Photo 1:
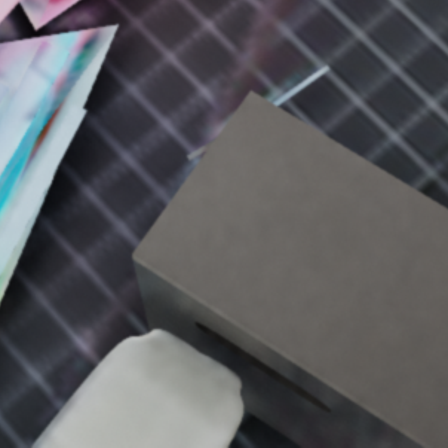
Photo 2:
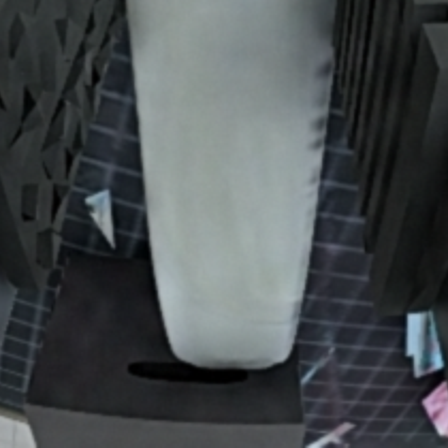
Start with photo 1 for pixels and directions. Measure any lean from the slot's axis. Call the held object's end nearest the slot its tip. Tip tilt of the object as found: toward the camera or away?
As found, the tip is tilted 15° away from the camera.
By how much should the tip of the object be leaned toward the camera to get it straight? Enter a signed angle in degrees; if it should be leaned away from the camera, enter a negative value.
15°
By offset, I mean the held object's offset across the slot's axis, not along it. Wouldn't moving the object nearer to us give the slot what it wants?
Yes
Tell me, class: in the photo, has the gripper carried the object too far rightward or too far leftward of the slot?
It has carried it too far leftward.
